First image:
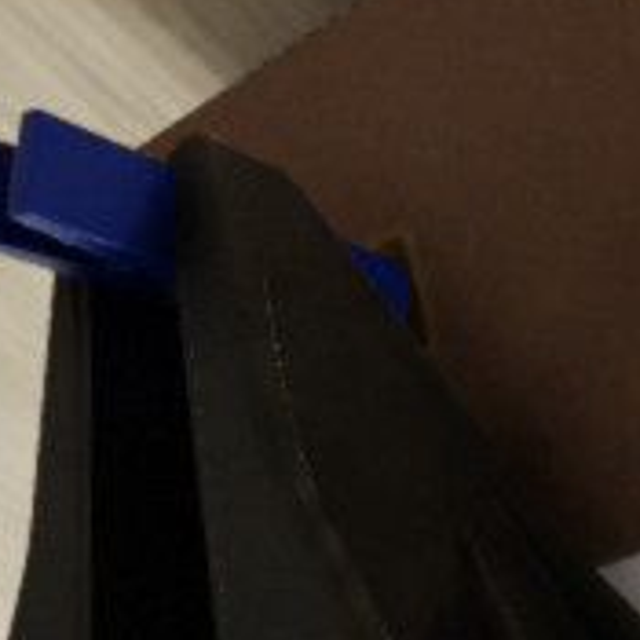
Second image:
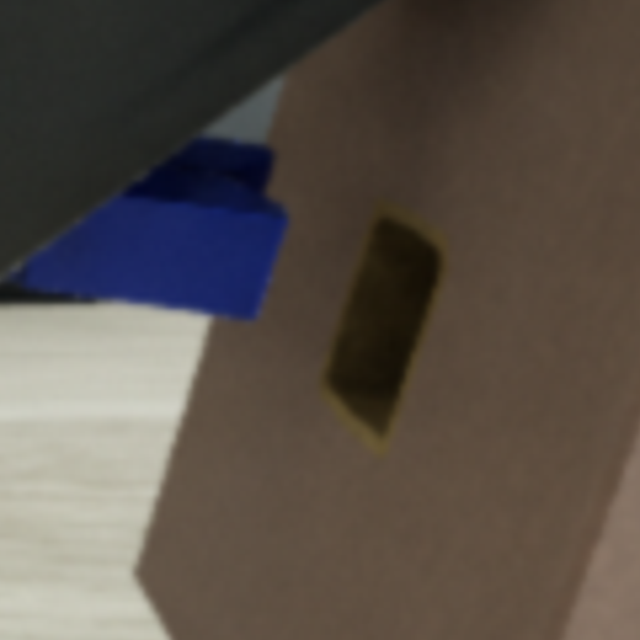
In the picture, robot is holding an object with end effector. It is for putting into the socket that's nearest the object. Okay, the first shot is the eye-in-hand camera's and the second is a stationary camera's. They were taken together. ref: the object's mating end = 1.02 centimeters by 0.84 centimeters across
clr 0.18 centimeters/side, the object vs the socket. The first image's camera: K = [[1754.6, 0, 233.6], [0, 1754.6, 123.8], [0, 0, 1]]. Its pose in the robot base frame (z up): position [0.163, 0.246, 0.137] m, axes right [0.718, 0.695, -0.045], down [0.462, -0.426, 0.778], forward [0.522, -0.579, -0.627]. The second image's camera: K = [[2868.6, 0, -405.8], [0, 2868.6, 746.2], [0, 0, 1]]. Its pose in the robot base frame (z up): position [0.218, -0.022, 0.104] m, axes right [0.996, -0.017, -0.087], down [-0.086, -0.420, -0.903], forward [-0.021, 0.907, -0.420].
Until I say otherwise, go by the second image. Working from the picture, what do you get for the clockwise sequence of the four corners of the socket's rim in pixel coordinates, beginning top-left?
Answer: (381, 203), (445, 255), (381, 446), (323, 382)
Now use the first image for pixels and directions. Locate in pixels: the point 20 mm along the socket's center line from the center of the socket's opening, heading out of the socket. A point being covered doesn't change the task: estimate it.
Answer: (208, 289)
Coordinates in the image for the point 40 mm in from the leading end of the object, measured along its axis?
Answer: (29, 188)
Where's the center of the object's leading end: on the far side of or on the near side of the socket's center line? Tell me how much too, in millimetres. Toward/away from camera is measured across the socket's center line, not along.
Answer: Near side, 6.5 mm
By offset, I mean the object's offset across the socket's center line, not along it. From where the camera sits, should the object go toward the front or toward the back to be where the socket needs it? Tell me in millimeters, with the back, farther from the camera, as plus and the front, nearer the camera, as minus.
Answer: +6.5 mm
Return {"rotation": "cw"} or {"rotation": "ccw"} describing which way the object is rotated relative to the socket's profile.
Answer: {"rotation": "cw"}
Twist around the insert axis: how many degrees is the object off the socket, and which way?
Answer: 18°, clockwise
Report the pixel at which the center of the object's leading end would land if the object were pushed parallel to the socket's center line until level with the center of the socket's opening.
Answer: (415, 324)
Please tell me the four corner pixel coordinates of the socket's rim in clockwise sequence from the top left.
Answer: (295, 291), (401, 232), (432, 353), (320, 408)
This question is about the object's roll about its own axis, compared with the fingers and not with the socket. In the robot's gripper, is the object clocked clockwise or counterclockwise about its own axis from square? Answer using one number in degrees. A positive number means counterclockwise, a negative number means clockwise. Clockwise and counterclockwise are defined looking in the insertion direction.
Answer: -15
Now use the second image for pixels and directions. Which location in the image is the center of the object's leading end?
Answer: (267, 234)
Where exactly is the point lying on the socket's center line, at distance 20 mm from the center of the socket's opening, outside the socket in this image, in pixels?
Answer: (74, 258)
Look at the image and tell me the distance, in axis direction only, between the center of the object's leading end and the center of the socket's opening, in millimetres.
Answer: 6.9 mm
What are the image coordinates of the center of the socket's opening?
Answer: (381, 322)
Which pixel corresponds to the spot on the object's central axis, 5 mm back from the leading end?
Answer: (190, 222)
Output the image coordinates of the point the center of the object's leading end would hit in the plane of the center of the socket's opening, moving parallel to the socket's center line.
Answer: (370, 256)
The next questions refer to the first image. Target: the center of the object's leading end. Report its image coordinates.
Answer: (366, 313)
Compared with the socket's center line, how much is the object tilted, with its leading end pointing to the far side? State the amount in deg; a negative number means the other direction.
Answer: 1
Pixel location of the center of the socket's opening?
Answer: (360, 321)
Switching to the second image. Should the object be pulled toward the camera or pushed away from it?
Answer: pulled
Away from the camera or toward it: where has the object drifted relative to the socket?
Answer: Away from it
